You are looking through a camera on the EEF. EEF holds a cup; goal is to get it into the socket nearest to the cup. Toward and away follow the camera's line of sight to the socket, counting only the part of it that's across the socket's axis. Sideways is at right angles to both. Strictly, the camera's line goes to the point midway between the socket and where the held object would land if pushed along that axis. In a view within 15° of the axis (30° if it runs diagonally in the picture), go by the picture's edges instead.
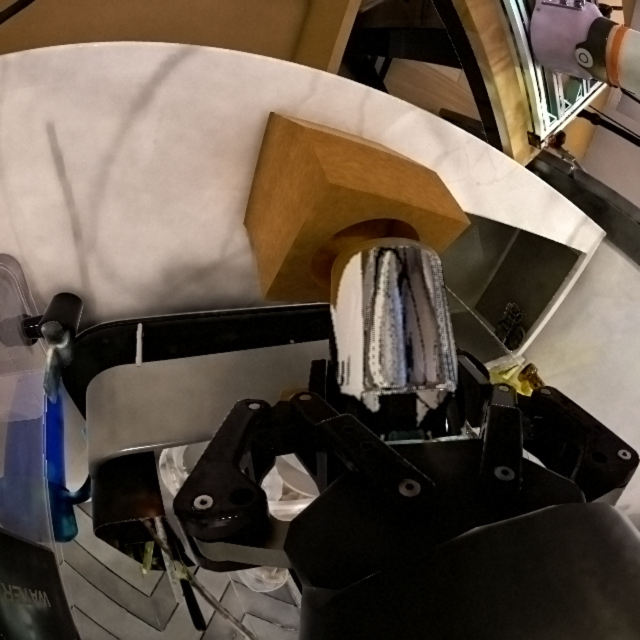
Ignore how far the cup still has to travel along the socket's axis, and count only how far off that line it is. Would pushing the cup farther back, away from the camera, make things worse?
No
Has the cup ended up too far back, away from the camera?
No
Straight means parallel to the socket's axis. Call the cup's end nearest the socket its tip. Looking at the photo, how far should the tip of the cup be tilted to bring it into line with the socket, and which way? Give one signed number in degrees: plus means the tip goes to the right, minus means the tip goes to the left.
-16.4°
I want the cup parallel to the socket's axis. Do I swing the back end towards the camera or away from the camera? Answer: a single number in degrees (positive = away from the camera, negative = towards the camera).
-6.7
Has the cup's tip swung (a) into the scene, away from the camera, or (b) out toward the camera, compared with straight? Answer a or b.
b
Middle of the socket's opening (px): (366, 259)
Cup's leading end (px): (385, 260)
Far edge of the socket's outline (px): (378, 284)
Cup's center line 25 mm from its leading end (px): (389, 304)
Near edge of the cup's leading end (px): (375, 236)
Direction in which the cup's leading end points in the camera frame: [-0.01, -0.97, 0.26]
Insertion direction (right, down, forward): [-0.23, -0.87, 0.44]
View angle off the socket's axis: 56.3°
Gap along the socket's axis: 8 mm
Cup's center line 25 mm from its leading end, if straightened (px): (402, 299)
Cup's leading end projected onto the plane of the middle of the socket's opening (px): (380, 248)
